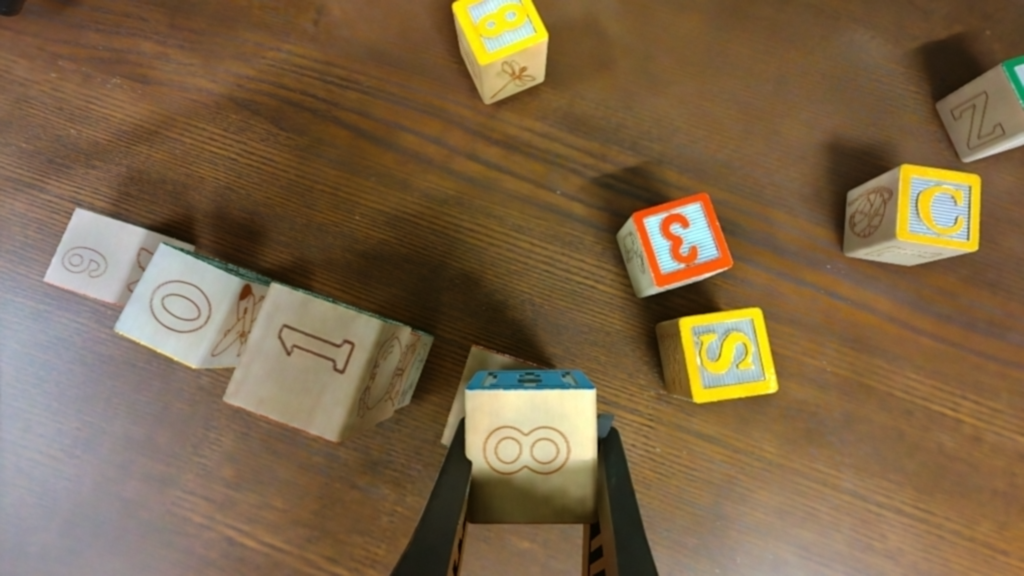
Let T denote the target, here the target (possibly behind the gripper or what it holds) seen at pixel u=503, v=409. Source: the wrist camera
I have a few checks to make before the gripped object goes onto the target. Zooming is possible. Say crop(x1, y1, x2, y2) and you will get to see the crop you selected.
crop(380, 286, 670, 576)
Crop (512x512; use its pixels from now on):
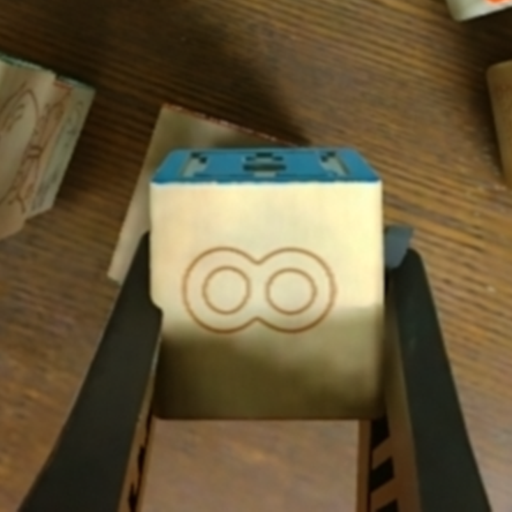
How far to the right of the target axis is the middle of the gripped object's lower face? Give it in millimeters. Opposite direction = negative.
+7.5
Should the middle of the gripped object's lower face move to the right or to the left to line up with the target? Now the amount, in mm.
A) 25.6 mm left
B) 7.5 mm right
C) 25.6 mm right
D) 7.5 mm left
D
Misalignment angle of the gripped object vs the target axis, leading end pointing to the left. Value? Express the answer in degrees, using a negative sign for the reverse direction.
-1
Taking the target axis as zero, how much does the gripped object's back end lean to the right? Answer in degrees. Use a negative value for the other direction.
-1
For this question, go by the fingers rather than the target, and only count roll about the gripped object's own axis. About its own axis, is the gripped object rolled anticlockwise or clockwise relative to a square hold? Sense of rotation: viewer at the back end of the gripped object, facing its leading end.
Anticlockwise
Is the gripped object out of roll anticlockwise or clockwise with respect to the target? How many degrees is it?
Anticlockwise, 18 degrees
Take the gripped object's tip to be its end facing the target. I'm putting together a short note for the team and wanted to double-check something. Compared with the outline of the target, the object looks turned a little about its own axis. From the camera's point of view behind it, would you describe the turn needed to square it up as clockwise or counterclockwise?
Clockwise
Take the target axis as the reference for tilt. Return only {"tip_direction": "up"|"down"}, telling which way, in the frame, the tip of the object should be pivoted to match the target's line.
{"tip_direction": "down"}
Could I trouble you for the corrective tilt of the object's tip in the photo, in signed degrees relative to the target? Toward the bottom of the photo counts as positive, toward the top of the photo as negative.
+6°
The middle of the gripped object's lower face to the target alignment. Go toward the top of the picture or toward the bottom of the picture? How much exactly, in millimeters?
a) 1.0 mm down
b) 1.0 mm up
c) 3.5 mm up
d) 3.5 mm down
c
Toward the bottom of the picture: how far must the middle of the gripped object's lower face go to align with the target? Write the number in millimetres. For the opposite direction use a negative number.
-3.5
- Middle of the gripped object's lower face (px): (264, 242)
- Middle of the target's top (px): (218, 218)
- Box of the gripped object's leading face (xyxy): [172, 148, 357, 337]
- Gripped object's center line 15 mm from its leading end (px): (265, 268)
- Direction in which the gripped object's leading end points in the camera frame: [0.03, 0.04, 1.00]
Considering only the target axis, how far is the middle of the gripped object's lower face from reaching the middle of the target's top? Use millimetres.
Unclear when looking along the axis: probably 0 to 9 mm. A side view would help.
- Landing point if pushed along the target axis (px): (264, 239)
